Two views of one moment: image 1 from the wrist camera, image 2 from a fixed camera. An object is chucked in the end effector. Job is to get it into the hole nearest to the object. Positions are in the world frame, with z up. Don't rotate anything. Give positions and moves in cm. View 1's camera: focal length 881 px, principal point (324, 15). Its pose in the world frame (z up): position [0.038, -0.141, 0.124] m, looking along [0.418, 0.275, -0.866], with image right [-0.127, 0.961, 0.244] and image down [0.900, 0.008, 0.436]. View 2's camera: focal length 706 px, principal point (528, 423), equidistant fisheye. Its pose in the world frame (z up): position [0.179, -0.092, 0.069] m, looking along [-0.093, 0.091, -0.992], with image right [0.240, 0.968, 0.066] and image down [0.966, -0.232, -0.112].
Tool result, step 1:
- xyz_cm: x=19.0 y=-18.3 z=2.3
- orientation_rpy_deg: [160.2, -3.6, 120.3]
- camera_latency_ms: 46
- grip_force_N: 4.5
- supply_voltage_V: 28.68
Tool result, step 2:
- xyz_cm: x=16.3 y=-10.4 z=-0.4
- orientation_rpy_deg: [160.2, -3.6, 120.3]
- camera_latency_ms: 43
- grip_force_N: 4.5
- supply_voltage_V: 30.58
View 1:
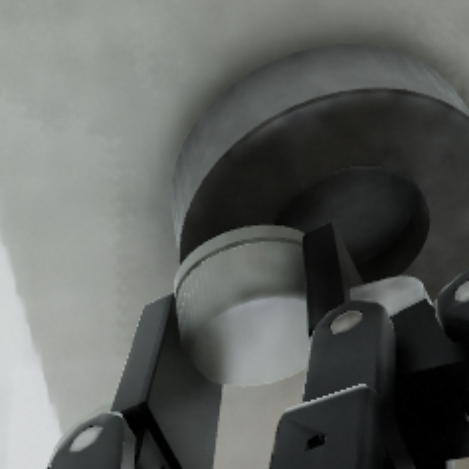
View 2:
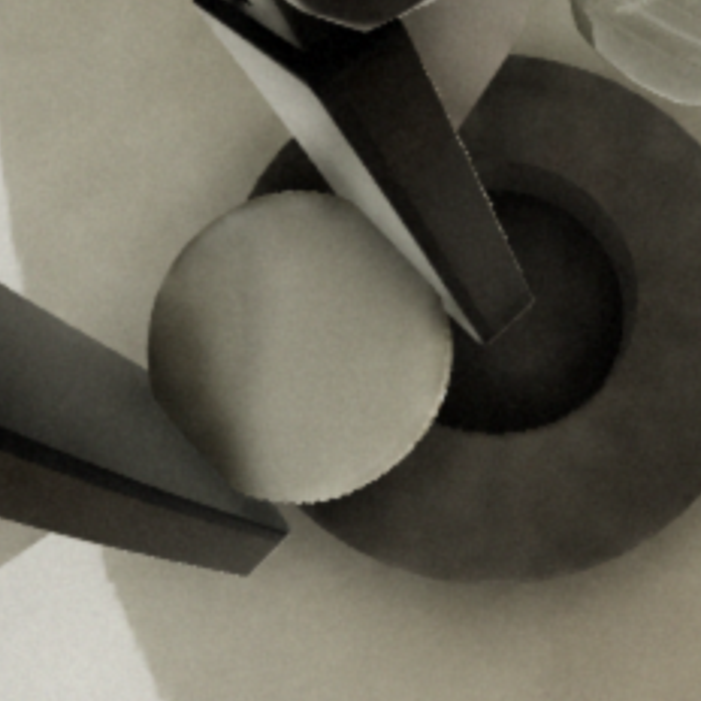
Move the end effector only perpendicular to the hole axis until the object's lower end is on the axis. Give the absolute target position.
x=15.9 y=-8.2 z=-0.4

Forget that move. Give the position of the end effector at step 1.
x=19.0 y=-18.3 z=2.3
